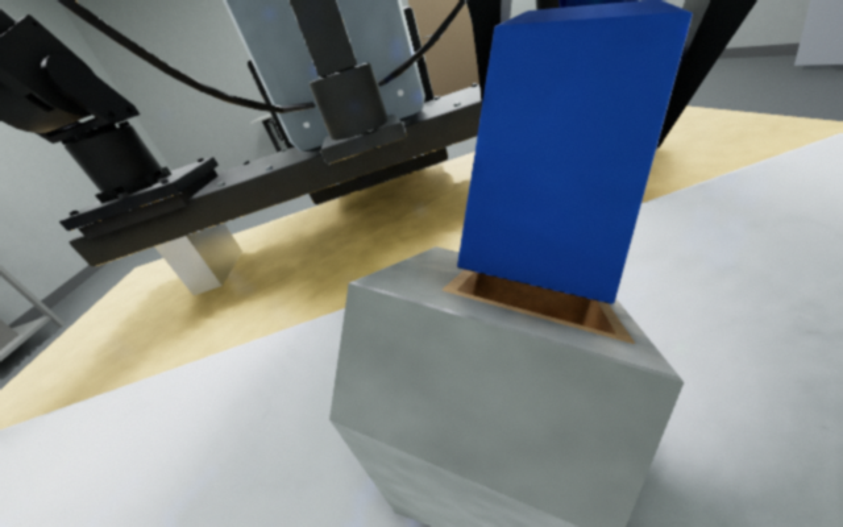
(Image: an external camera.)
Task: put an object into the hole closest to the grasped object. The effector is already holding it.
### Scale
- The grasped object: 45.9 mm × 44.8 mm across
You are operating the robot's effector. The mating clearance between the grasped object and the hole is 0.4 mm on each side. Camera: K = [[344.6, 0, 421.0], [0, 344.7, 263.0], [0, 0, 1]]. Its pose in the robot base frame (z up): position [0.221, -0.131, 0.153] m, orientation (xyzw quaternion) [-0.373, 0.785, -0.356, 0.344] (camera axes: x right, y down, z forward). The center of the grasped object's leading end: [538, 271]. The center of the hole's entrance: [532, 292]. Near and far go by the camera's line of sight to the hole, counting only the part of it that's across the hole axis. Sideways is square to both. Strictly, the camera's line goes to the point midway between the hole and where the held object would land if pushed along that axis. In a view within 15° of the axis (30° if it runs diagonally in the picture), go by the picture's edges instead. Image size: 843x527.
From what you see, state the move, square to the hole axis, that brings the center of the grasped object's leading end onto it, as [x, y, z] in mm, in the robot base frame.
[0.1, 0.0, 0.0]

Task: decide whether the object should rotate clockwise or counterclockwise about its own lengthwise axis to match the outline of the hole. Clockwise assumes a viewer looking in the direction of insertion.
counterclockwise

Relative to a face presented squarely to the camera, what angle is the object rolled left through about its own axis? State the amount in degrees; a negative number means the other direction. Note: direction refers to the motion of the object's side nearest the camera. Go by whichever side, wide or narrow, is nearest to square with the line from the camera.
+6

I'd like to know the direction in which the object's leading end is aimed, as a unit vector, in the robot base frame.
[-0.08, 0.49, -0.87]

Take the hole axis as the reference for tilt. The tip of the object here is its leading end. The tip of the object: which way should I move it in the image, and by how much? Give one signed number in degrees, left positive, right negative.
3°

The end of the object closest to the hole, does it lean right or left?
It leans right.

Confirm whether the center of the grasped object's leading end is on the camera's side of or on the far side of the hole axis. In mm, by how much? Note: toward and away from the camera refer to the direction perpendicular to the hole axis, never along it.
camera's side, 0.1 mm

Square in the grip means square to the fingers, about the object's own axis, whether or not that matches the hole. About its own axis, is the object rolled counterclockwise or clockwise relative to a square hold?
clockwise

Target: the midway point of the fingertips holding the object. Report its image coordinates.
[563, 146]

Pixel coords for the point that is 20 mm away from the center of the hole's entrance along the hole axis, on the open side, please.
[547, 238]

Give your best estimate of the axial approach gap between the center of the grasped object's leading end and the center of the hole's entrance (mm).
7.9 mm

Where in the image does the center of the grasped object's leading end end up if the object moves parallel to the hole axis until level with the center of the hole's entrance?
[533, 293]

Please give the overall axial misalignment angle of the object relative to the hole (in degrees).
3 deg
